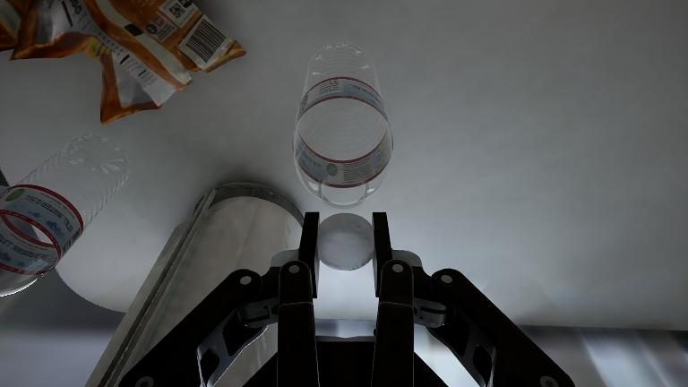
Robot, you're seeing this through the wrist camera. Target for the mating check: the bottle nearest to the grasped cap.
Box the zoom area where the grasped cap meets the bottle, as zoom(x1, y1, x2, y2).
zoom(270, 140, 410, 280)
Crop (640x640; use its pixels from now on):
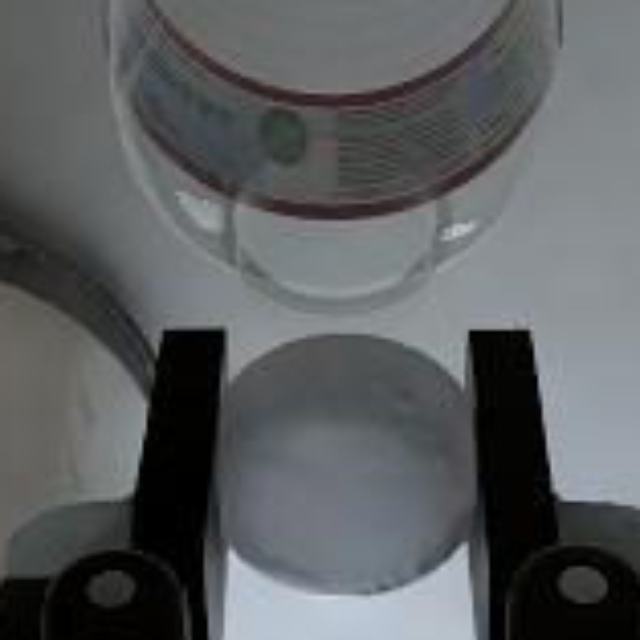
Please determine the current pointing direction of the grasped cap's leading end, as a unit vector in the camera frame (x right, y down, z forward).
[0.01, -0.57, 0.82]
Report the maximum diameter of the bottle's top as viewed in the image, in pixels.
197 px
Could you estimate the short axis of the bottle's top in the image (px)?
158 px
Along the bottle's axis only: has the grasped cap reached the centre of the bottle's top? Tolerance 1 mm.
No
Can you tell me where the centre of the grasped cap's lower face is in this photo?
(345, 435)
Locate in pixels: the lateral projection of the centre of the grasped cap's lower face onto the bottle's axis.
(330, 385)
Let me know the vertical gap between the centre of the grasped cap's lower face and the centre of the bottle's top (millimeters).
20.2 mm
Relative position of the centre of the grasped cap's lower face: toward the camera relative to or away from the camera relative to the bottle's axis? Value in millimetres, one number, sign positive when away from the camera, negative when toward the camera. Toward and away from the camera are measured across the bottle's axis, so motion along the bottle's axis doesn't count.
+6.8
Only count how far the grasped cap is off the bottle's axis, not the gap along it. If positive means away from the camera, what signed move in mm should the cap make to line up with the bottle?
-6.8 mm
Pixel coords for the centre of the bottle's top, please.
(333, 273)
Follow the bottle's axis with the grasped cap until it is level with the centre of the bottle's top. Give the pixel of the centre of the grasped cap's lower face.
(346, 321)
